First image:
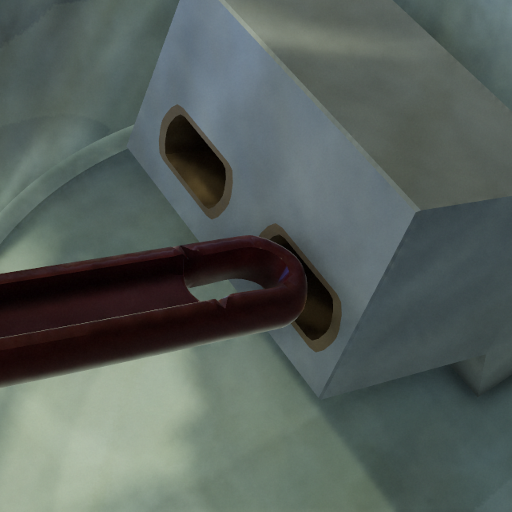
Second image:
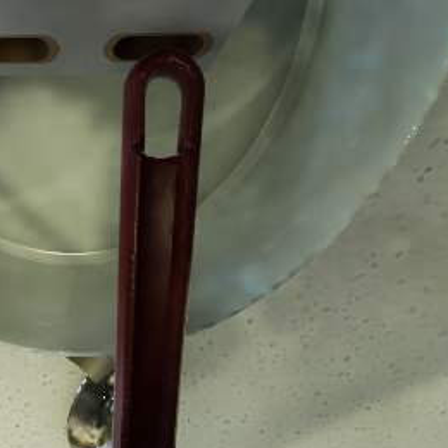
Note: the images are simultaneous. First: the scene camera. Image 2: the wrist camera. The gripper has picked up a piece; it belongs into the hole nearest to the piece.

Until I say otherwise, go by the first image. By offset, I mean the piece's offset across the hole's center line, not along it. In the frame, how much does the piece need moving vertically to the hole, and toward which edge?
2.1 mm, toward the bottom edge

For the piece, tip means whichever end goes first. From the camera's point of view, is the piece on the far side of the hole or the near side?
The near side
